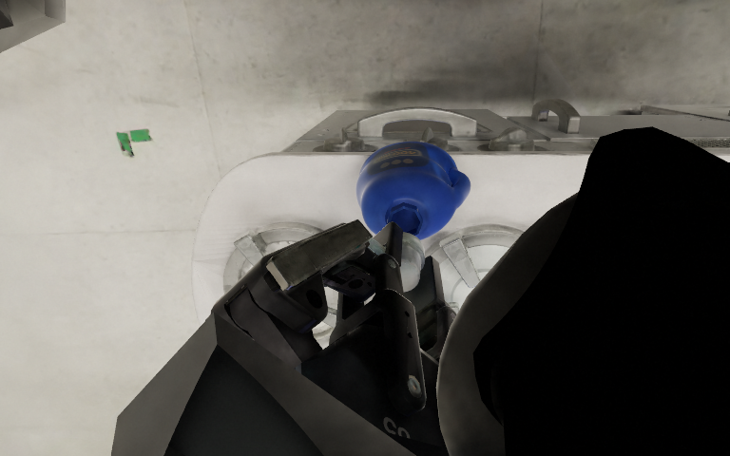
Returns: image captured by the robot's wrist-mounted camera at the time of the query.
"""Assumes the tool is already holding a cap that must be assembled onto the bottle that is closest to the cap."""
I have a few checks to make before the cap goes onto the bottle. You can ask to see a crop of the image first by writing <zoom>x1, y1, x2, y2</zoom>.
<zoom>320, 170, 450, 300</zoom>
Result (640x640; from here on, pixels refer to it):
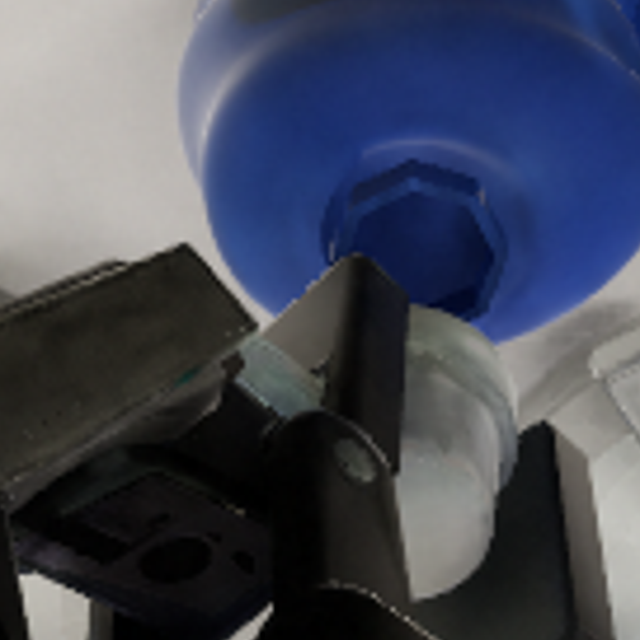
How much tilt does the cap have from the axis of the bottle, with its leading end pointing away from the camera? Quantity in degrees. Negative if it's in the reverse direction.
-7
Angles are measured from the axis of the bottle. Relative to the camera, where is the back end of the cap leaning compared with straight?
Away from the camera
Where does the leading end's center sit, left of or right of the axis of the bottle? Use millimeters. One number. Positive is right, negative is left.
-2.1
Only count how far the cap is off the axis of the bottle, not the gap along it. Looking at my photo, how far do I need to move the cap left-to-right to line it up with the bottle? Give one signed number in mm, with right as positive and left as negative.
+2.1 mm
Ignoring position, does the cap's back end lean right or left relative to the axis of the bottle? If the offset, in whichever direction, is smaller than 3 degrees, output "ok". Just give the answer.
ok
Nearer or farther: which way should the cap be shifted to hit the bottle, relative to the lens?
Nearer
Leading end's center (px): [401, 398]
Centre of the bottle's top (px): [418, 262]
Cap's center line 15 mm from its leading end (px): [398, 479]
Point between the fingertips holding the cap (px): [407, 407]
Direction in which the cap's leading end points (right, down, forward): [0.10, -0.50, 0.86]
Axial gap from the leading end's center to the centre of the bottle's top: 10.7 mm
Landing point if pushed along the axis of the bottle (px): [401, 358]
